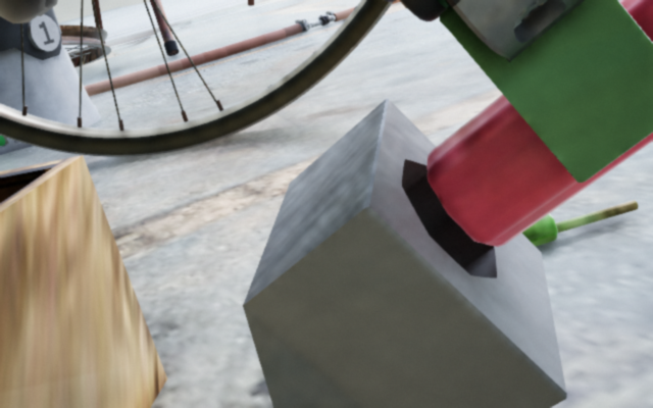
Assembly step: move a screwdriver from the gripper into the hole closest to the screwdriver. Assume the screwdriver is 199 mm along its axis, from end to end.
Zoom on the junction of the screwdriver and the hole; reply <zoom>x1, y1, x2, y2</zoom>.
<zoom>350, 100, 590, 340</zoom>
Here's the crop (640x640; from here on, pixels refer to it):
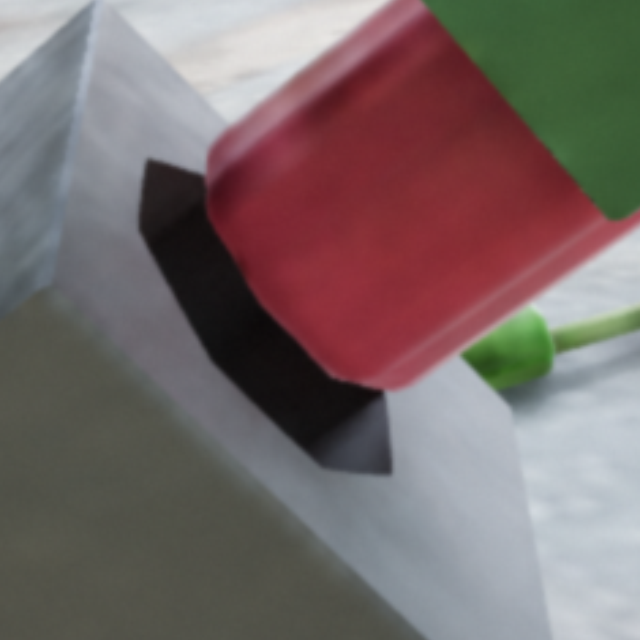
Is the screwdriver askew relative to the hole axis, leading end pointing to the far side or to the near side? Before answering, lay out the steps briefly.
Leading end at x=284, y=282
10 mm back along its center line: x=388, y=204
If it were straight, that would be at x=387, y=205
The difference has a component of 2.3 px to the far side
At about 3.56 px/mm, that's 2.3 / 3.56 = 0.6 mm
Its back end leans asin(0.6 / 10) = 3° that way, so its leading end points to the near side
Answer: near side
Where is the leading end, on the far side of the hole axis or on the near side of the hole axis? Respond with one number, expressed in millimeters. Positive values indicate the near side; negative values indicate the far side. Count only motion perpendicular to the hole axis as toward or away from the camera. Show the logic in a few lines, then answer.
Leading end at x=284, y=282, hole at x=268, y=315
Gap along the axis ≈ 1.9 mm
Pushed straight in, it lands at x=265, y=296
Its miss has a component of 8.6 px to the far side
Scale that way ≈ 4.34 px/mm
Offset = 8.6 / 4.34 = 2.0 mm
Answer: -2.0
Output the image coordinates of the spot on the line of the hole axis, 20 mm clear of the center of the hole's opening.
x=480, y=157
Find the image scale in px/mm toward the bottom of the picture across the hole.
13.2
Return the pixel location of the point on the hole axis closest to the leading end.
x=287, y=301
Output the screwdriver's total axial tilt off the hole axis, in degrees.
4
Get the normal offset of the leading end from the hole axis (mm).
2.4
